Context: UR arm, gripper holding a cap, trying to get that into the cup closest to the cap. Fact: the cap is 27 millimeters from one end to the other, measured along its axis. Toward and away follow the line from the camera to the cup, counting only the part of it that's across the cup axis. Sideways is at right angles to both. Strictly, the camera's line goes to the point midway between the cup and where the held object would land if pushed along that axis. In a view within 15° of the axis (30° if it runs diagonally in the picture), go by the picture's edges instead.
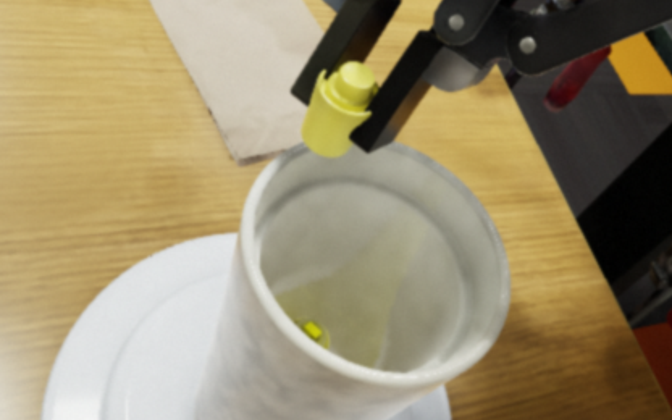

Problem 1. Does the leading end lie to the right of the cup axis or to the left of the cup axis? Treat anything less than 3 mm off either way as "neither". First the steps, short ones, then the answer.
Leading end at [326, 136], cup at [384, 246]
Gap along the axis ≈ 27.9 mm
Pushed straight in, it lands at [298, 190]
Its miss has a component of 102.5 px to the left
Scale that way ≈ 3.19 px/mm
Offset = 102.5 / 3.19 = 32.1 mm
=> Left
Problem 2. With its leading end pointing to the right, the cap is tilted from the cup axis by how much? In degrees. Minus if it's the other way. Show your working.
Leading end at [326, 136]
20 mm back along its center line: [349, 92]
If it were straight, that would be at [349, 91]
The difference has a component of 0.3 px to the right
At about 3.7 px/mm, that's 0.3 / 3.7 = 0.1 mm
Its back end leans asin(0.1 / 20) = 0° that way
=> 0
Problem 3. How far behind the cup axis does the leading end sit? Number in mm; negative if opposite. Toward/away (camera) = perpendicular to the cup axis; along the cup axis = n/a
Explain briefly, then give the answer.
Leading end at [326, 136], cup at [384, 246]
Gap along the axis ≈ 27.9 mm
Pushed straight in, it lands at [298, 190]
Its miss has a component of 3.3 px away from the viewer
Scale that way ≈ 2.52 px/mm
Offset = 3.3 / 2.52 = 1.3 mm
=> 1.3
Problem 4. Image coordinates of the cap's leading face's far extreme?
[337, 120]
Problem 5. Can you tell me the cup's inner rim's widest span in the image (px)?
264 px
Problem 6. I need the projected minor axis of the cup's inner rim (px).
208 px
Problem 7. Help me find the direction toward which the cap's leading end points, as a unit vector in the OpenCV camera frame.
[-0.39, 0.59, 0.70]
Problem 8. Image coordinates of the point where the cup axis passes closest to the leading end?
[419, 197]
